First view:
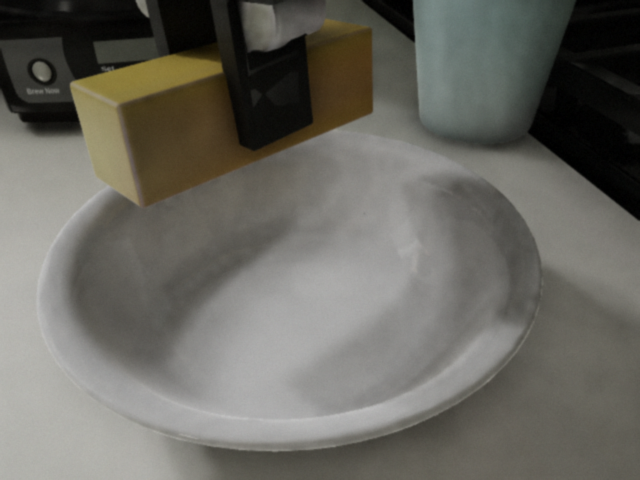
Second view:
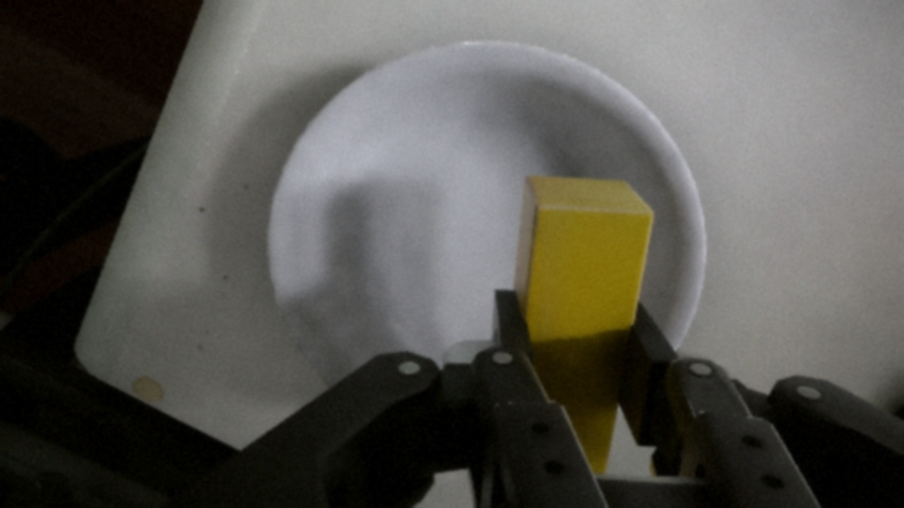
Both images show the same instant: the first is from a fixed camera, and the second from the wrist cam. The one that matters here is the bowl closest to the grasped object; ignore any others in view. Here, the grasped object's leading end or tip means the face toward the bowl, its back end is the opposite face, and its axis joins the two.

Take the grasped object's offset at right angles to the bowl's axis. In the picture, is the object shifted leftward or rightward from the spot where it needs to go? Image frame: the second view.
It's shifted rightward.

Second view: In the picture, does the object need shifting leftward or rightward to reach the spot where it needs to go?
It needs shifting leftward.

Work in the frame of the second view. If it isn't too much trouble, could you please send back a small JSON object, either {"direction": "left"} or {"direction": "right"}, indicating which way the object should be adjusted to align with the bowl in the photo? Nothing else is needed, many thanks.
{"direction": "left"}

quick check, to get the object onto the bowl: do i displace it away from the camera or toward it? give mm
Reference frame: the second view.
toward the camera, 7 mm

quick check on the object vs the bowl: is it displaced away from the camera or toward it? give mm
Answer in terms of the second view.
away from the camera, 7 mm

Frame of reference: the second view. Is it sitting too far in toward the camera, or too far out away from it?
Too far out away from it

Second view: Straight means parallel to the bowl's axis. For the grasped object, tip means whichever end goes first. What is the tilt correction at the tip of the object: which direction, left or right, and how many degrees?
Right, 5°

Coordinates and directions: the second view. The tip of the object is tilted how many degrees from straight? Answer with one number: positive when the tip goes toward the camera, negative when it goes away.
+2°
